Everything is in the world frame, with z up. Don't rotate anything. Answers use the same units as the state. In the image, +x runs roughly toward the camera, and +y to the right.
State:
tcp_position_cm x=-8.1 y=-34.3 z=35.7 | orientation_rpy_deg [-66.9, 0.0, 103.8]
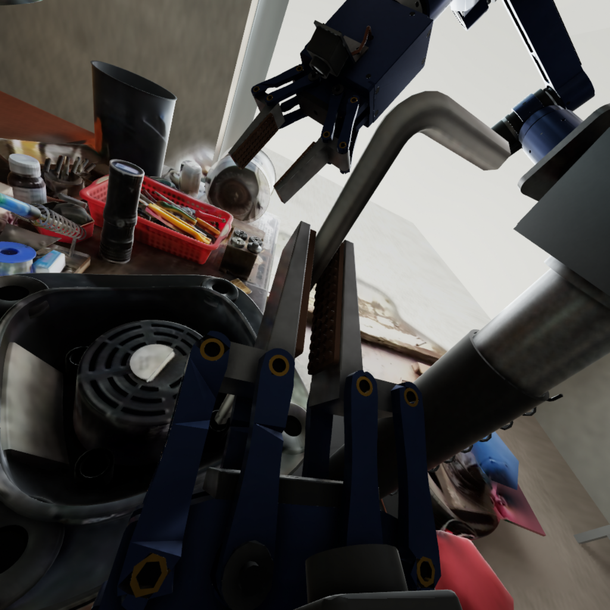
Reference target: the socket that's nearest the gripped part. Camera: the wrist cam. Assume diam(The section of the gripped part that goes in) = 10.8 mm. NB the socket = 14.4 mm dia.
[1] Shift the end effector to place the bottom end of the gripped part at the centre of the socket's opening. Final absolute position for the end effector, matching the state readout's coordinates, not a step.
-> x=-8.1 y=-34.3 z=35.4
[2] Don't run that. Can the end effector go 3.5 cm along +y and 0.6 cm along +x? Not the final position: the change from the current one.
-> x=0.6 y=3.5 z=0.0
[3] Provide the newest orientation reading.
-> [-66.9, 0.0, 103.8]
